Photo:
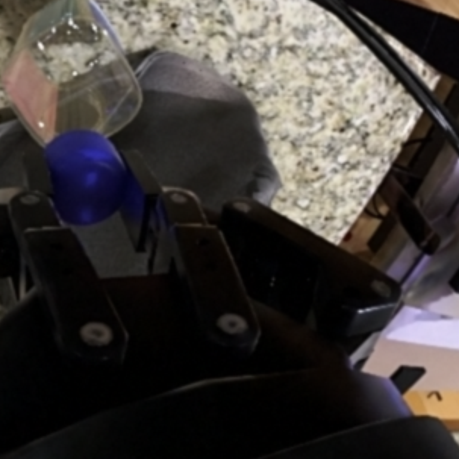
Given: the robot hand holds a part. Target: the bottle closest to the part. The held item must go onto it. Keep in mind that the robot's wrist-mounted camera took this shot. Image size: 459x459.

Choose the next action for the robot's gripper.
Tilt the part's rear end 9° left, pivoting on its leading end. Move the part 2.6 mm left and 8.3 mm to the near side. Then slide it straight on.

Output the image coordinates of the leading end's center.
x=78, y=167

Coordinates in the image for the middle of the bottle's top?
x=71, y=127

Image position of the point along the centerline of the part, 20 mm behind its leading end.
x=87, y=193

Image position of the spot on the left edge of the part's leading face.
x=36, y=170

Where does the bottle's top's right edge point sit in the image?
x=103, y=127

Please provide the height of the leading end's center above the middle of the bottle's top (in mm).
18.9 mm

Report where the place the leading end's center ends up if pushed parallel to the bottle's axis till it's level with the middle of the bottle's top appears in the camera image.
x=78, y=146

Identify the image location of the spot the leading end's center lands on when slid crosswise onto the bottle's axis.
x=71, y=148
